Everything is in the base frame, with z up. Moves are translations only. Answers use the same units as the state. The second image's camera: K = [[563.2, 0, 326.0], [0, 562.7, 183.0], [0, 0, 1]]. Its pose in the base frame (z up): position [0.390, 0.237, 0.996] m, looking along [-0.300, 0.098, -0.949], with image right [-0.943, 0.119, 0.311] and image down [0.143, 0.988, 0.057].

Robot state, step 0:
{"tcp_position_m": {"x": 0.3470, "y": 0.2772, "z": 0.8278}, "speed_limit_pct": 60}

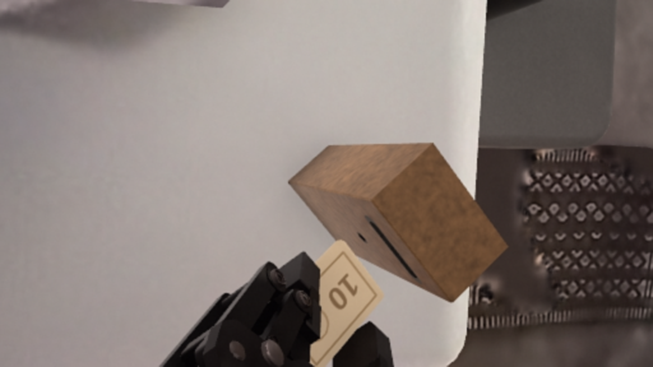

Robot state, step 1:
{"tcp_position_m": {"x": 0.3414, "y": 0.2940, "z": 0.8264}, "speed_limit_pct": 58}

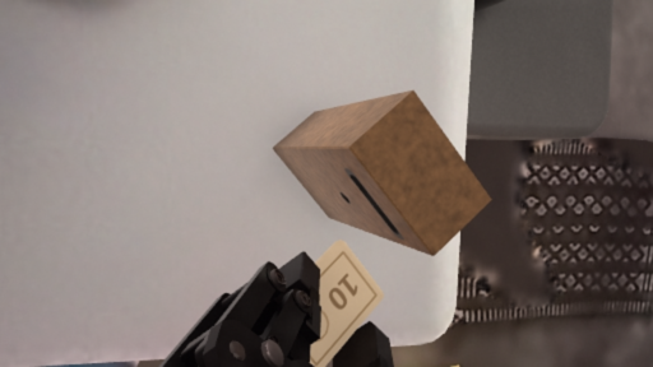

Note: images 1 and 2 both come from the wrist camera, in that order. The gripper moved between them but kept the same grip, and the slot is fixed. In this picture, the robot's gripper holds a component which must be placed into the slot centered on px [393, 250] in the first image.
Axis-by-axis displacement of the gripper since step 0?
{"x": -0.0056, "y": 0.0168, "z": -0.0014}
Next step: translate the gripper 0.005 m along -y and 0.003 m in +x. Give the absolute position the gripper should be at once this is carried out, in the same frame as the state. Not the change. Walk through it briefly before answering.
Now at {"x": 0.3414, "y": 0.2940, "z": 0.8264}
Move by {"x": 0.0030, "y": -0.0050, "z": 0.0000}
x: 0.3414 + 0.0030 = 0.3444
y: 0.2940 - 0.0050 = 0.2890
z: 0.8264 + 0.0000 = 0.8264
Final answer: {"x": 0.3444, "y": 0.2890, "z": 0.8264}
